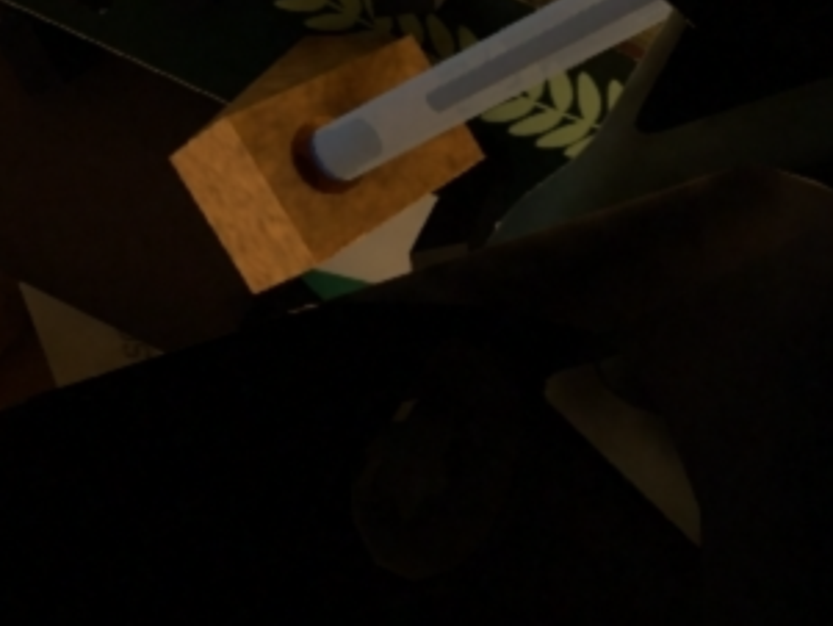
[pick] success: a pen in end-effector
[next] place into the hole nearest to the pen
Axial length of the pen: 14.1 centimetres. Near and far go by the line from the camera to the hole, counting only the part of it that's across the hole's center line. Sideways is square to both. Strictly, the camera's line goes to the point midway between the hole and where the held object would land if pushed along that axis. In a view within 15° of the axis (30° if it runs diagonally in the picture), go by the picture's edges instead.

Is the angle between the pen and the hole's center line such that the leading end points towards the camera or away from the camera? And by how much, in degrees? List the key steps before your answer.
If it were straight, the pen would be seen about 25° from end-on
It's seen about 40° from end-on
Its tail end leans 40 - 25 = 15° away from the camera, so its leading end points towards the camera
Answer: Towards, 15°

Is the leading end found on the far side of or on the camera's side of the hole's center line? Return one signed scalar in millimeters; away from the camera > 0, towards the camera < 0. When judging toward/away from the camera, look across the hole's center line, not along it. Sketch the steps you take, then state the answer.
Leading end at (326, 157), hole at (330, 155)
Gap along the axis ≈ 3.1 mm
Pushed straight in, it lands at (318, 162)
Its miss has a component of 14.4 px towards the camera
Scale that way ≈ 6.68 px/mm
Offset = 14.4 / 6.68 = 2.2 mm
Answer: -2.2

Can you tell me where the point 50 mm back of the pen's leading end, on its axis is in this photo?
(566, 32)

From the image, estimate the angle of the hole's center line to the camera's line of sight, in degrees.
26°

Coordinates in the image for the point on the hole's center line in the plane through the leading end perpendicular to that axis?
(338, 150)
